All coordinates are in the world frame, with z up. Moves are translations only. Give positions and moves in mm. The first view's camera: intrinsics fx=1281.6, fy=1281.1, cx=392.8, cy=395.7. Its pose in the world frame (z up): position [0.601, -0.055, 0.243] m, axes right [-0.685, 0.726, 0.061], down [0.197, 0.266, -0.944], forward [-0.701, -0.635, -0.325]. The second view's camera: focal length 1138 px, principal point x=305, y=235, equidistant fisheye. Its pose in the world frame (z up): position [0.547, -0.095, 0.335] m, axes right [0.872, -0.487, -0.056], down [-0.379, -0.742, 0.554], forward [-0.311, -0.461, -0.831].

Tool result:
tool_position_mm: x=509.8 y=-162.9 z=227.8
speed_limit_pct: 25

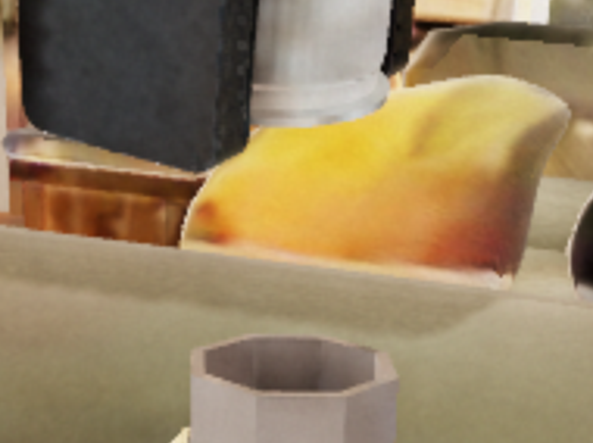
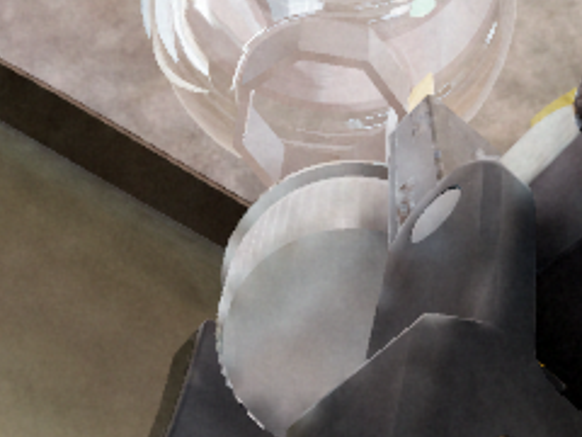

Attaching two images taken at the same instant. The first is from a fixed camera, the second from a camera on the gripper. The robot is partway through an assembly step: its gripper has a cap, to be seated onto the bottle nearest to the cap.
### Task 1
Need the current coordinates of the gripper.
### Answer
x=509.8 y=-162.9 z=227.8
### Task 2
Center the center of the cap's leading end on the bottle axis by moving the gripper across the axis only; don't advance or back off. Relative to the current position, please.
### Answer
x=-3.1 y=5.7 z=0.0
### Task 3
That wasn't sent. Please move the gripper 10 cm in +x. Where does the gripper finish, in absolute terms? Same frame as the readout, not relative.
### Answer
x=609.8 y=-162.9 z=227.8
